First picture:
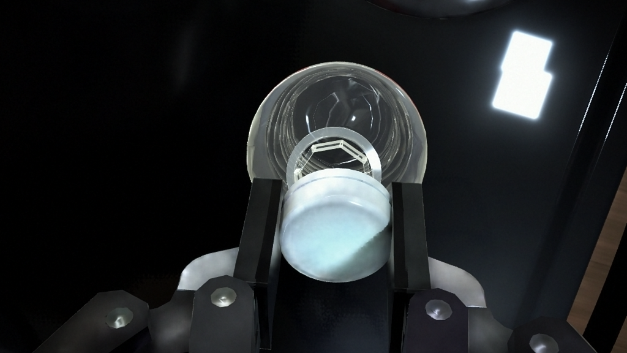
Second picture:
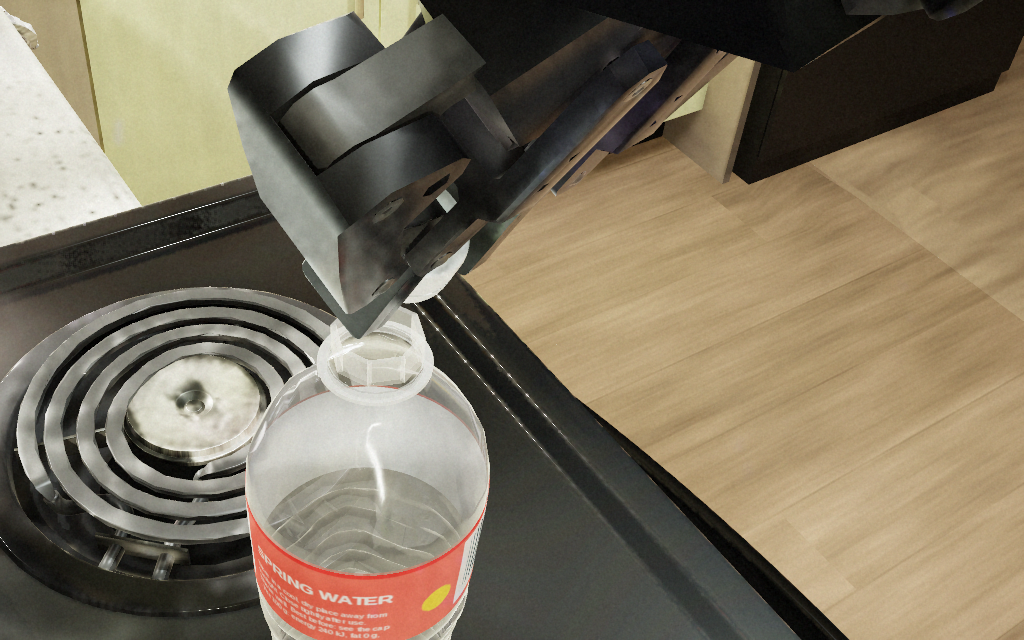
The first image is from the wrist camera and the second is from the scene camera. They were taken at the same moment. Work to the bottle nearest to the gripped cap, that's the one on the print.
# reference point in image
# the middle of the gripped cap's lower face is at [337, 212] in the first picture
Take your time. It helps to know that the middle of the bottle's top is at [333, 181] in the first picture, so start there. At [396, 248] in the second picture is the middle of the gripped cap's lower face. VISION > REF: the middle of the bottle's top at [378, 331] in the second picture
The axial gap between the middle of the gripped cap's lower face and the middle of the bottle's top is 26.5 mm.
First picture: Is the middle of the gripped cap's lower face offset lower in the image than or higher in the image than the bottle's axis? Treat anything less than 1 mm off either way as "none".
lower

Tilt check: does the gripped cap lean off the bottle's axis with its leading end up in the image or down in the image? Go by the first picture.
up

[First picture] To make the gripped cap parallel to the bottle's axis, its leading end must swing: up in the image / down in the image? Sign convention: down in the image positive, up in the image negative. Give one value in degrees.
26

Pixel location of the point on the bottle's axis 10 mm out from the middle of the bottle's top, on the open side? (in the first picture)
[331, 188]

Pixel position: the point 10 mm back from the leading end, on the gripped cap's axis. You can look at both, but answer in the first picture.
[335, 239]

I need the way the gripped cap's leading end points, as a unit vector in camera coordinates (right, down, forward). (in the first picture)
[0.08, -0.58, 0.81]

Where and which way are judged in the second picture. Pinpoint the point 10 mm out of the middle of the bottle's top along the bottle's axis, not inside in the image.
[379, 300]

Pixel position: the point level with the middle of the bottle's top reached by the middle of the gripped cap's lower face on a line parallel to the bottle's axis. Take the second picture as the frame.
[393, 332]

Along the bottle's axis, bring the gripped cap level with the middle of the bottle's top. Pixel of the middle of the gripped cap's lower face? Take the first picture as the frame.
[340, 191]

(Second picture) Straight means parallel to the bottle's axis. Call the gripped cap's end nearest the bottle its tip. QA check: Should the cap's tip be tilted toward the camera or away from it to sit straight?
The tip should be tilted 19° toward the camera.

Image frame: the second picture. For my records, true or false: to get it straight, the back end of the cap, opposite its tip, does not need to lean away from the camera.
False
